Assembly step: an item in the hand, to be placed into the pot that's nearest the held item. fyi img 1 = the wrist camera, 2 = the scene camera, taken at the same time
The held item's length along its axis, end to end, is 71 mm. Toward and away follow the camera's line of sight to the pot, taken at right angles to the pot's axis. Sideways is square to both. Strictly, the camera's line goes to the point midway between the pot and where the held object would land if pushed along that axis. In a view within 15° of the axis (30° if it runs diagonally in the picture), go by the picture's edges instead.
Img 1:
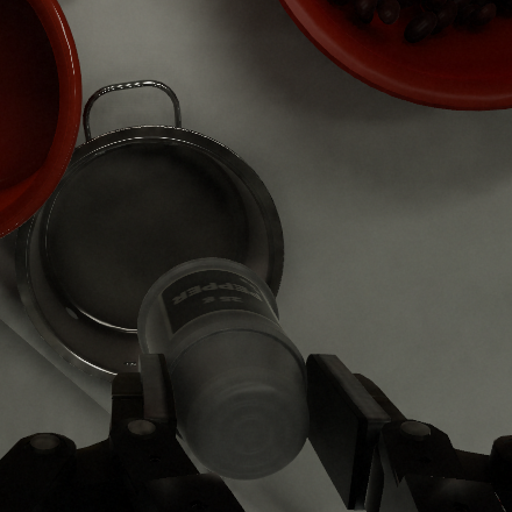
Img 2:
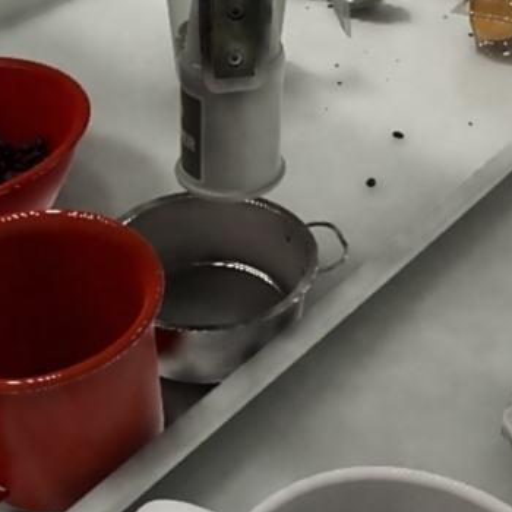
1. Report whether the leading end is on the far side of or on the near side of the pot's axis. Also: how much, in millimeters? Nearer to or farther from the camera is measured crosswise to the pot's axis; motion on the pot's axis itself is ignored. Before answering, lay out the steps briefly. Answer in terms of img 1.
Img 1: leading end at (206, 324), pot at (149, 265)
Img 2: leading end at (229, 171), pot at (203, 253)
Let g be the gap along the axis, d the offset away from img 1's camera, and s the offset to the right in img 1
s ≈ 12.1 mm
In img 1 it looks 23.7 mm out along the axis: 0.27 g + 0.96 d - 0.09 s = 23.7
In img 2 it looks 33.3 mm out along the axis: 0.79 g + 0.22 d + 0.56 s = 33.3
Solving: g = 28.6 mm, d = 17.8 mm
So: Far side, 17.8 mm

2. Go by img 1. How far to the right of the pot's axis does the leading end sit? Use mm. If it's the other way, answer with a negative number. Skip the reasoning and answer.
12.1
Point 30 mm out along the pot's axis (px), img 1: (155, 289)
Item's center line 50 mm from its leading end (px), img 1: (233, 392)
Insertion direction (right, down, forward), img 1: [0.01, -0.35, 0.94]
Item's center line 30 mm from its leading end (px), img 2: (230, 103)
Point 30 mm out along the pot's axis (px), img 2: (201, 193)
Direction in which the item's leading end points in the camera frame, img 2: [0.07, 0.66, 0.75]
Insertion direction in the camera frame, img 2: [0.08, 0.67, 0.74]
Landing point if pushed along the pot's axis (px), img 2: (229, 227)
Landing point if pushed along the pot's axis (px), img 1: (195, 297)
